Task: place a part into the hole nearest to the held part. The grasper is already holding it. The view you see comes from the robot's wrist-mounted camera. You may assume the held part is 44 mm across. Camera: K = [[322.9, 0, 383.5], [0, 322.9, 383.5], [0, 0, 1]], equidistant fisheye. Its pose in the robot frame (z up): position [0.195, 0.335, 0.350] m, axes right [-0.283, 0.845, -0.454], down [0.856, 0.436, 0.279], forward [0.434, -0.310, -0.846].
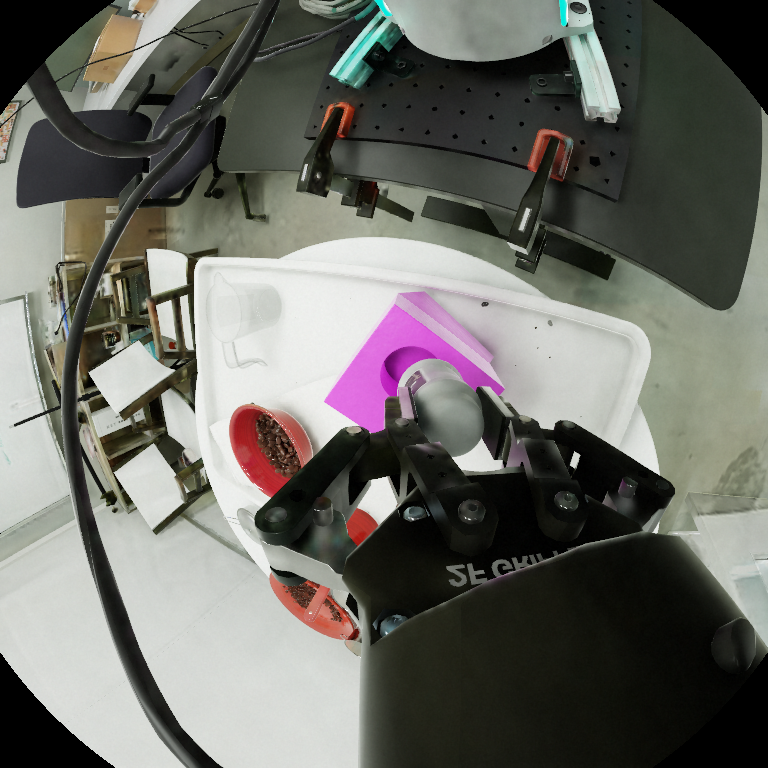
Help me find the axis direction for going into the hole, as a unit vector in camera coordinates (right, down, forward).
[0.08, -0.40, 0.91]
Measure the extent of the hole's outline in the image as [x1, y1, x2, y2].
[380, 346, 442, 404]
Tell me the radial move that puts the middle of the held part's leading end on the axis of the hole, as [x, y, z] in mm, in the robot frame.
[7.2, -10.3, 4.5]
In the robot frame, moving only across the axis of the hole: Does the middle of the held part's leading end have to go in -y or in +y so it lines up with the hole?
-y
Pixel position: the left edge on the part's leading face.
(397,394)
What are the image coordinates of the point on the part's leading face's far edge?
(432,424)
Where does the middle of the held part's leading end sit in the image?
(431,392)
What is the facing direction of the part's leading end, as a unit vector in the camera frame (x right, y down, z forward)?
[-0.01, -0.22, 0.98]
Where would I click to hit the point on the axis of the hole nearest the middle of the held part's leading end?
(411,396)
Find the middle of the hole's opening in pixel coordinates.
(411,376)
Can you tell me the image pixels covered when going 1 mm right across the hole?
1.3
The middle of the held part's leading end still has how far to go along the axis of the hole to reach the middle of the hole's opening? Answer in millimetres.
35 mm
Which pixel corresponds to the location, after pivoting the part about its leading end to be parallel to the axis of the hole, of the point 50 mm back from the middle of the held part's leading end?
(435,433)
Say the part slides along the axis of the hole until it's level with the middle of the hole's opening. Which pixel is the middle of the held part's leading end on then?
(428,372)
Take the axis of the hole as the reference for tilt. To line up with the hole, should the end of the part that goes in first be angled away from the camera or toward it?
toward
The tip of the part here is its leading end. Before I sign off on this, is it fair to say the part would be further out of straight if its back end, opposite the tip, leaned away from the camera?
No
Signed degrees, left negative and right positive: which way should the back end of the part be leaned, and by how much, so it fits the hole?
-7°
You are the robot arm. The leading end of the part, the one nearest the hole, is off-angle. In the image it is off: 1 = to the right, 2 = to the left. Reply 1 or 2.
2
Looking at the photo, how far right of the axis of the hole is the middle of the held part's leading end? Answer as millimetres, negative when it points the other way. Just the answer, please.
13
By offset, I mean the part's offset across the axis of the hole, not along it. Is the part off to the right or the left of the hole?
It's off to the right.
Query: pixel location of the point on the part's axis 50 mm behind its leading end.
(446,416)
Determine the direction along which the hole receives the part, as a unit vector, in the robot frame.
[0.03, -0.39, -0.92]
